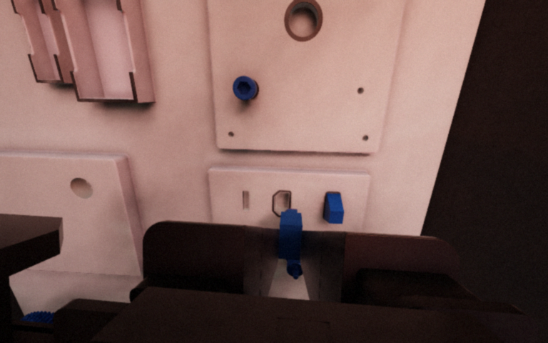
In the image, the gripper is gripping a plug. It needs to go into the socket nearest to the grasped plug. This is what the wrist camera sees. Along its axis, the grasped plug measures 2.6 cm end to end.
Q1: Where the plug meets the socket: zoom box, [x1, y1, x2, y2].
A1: [240, 170, 340, 270]
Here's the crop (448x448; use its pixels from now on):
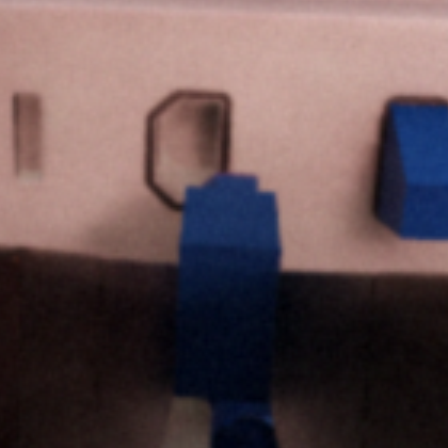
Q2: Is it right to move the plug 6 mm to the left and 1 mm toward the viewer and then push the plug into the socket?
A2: Not yet. Swing the plug's rear end 5 degrees away from the viewer, pivoting on its leading end. Then make that move, and push it straight in.
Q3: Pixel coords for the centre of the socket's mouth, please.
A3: (187, 152)
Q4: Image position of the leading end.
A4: (227, 225)
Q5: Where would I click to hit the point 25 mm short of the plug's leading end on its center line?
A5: (225, 319)
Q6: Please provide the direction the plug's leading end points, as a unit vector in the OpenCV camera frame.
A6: [0.08, -0.25, 0.97]
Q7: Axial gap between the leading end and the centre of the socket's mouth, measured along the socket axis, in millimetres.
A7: 21 mm
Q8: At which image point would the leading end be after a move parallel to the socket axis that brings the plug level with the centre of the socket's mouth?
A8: (225, 157)
